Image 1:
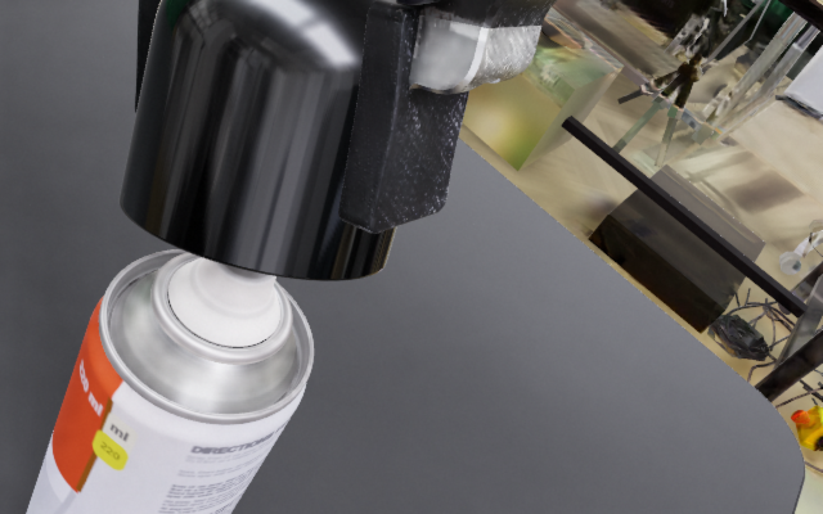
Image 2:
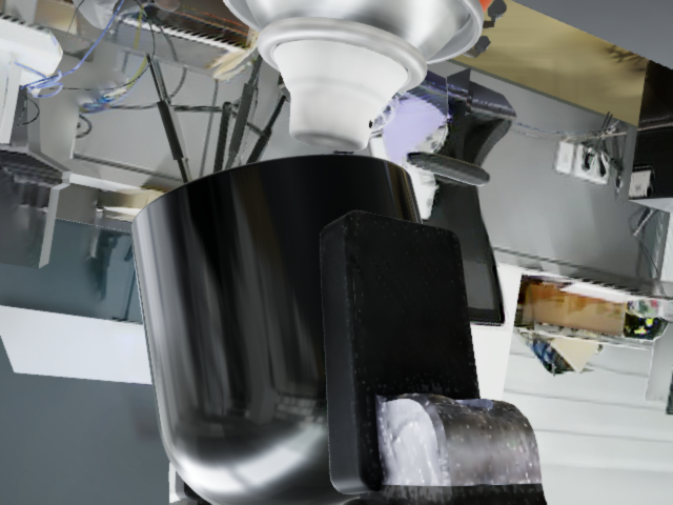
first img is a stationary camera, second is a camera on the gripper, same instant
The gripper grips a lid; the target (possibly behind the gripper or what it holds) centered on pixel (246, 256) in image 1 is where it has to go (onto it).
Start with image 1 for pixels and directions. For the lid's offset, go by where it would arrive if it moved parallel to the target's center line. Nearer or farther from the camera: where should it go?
farther

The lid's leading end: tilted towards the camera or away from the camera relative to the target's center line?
towards

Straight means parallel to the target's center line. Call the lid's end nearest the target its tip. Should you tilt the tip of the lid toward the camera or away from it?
away

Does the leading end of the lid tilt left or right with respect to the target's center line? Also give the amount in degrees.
11° right

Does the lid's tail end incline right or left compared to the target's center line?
left

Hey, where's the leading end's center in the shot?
(258, 226)

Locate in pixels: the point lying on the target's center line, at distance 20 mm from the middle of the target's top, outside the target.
(278, 189)

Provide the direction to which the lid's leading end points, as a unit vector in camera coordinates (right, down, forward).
[-0.28, 0.92, 0.28]

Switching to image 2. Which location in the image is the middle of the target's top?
(327, 142)

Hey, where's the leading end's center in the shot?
(275, 214)

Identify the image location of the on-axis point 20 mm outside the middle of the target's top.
(309, 246)

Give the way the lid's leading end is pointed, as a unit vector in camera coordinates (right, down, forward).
[-0.21, -0.95, 0.24]

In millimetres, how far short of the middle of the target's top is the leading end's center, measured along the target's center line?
15.1 mm

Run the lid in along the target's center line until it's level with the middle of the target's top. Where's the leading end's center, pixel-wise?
(288, 136)

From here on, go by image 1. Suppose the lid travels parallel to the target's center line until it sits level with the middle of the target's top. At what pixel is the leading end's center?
(234, 277)

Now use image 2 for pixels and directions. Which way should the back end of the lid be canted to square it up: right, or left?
It should be canted left.

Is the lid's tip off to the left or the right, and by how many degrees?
The left, 20°
